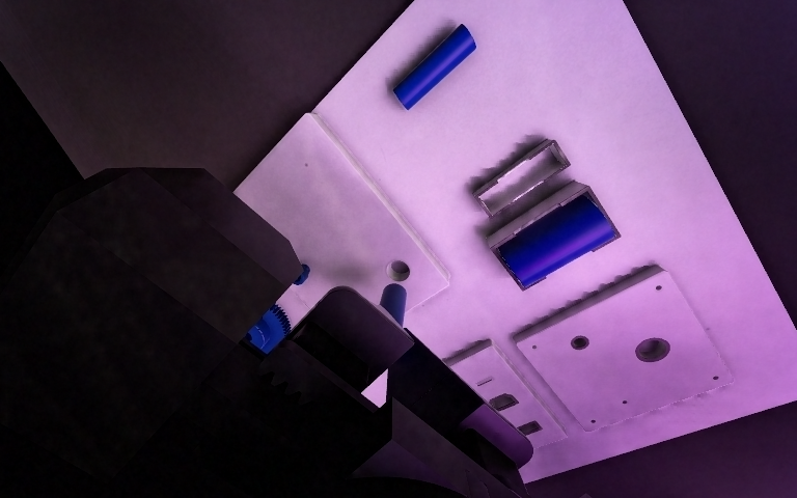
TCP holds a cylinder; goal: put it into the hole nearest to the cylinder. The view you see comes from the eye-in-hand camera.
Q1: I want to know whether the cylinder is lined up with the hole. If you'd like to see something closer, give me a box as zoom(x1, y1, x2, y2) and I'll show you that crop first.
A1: zoom(350, 210, 460, 320)
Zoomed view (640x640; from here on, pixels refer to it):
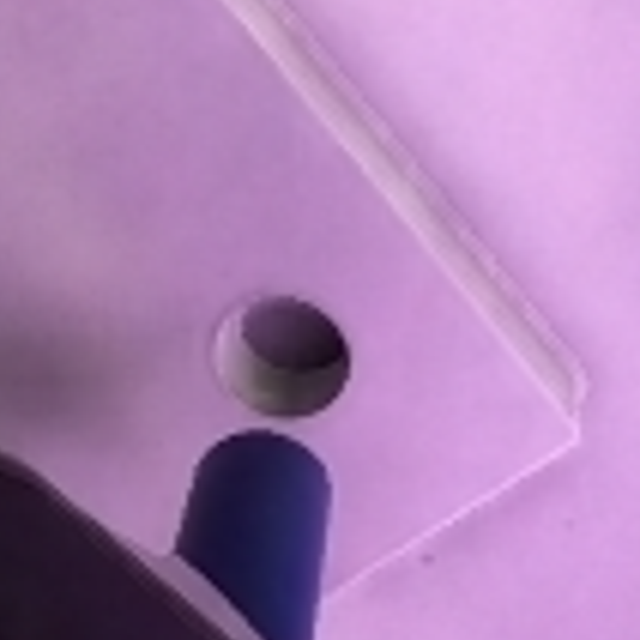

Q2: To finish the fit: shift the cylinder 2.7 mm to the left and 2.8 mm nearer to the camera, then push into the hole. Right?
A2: Not yet. Tilt the cylinder's rear end 3° to the left, pivoting on its leading end. Then make that move, and guide it straight in.
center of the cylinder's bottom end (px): (262, 490)
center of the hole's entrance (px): (282, 359)
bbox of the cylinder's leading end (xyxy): [192, 427, 332, 551]
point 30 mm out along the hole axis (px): (241, 478)
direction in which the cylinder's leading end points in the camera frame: [0.09, -0.37, 0.92]
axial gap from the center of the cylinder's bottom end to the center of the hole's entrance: 26.4 mm
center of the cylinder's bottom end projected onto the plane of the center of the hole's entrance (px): (296, 384)
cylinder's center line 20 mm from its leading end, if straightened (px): (231, 590)
